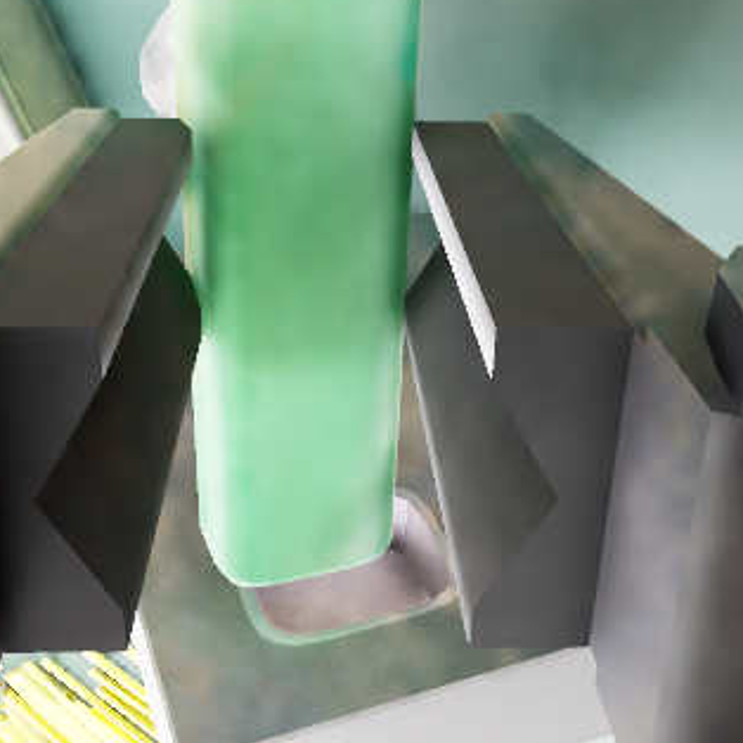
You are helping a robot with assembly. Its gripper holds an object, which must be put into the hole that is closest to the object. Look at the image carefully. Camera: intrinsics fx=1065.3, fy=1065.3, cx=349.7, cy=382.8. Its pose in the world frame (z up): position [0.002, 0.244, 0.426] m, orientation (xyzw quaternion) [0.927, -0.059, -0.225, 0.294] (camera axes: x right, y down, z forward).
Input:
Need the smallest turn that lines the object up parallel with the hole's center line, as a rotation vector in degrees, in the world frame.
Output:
[9, -3, -4]
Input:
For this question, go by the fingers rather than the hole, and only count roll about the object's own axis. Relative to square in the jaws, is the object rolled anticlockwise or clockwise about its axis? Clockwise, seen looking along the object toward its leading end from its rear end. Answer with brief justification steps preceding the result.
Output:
Across its leading end, its midline runs from (211, 559) to (374, 525)
Square in the fingers, that would run from (209, 542) to (380, 542)
So it's rolled about 19° anticlockwise
So: anticlockwise
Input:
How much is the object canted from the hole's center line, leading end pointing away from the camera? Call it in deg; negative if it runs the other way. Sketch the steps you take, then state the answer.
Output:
If it were straight, the object would be seen about 43° from end-on
It's seen about 53° from end-on
Its rear end leans 53 - 43 = 10° further from the camera, so its leading end points nearer to the camera
So: -10
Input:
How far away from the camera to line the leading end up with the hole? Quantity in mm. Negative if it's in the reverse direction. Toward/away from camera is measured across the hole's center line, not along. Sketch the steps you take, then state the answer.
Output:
Leading end at (295, 542), hole at (344, 560)
Gap along the axis ≈ 7.7 mm
Pushed straight in, it lands at (295, 583)
Its miss has a component of 23.5 px nearer to the camera
Scale that way ≈ 5.93 px/mm
Offset = 23.5 / 5.93 = 4.0 mm
So: 4.0
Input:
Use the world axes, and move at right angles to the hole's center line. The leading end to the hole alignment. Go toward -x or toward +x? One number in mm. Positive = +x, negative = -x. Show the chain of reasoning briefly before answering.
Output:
Move to the right ≈ 6.2 mm, along [0.88, -0.27, -0.39]
Move further from the camera ≈ 4.0 mm, along [-0.37, 0.11, -0.92]
x: 6.2 × 0.88 + 4.0 × -0.37 = 4.0 mm
So: 4.0
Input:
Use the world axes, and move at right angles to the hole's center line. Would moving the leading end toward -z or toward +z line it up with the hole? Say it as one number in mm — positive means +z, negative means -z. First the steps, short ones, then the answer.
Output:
Move to the right ≈ 6.2 mm, along [0.88, -0.27, -0.39]
Move further from the camera ≈ 4.0 mm, along [-0.37, 0.11, -0.92]
z: 6.2 × -0.39 + 4.0 × -0.92 = -6.1 mm
So: -6.1
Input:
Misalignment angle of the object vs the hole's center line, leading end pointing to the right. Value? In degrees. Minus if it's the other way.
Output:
0
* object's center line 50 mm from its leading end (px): (294, 143)
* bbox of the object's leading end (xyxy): [204, 496, 386, 593]
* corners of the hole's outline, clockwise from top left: (229, 529), (404, 487), (464, 592), (273, 645)
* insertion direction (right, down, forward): [-0.03, 0.78, 0.63]
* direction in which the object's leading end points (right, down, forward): [-0.02, 0.88, 0.48]
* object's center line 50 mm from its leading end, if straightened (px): (294, 177)
